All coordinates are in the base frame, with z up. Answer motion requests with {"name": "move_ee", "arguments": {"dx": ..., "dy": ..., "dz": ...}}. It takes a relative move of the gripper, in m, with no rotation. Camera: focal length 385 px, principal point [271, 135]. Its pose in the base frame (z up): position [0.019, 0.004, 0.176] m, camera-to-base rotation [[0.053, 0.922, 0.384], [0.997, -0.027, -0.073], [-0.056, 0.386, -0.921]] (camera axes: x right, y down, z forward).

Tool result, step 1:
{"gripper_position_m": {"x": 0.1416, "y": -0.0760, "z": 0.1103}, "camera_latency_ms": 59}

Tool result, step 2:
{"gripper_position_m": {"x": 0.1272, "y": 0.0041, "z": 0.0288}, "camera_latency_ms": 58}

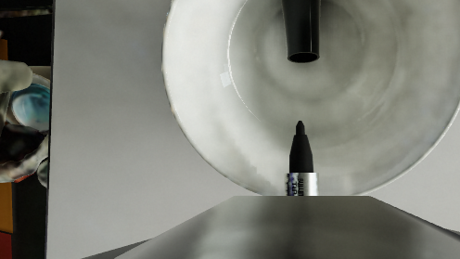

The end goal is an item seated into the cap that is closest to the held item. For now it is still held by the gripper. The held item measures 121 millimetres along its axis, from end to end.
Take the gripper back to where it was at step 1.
{"name": "move_ee", "arguments": {"dx": 0.0144, "dy": -0.0801, "dz": 0.0815}}
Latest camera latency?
58 ms
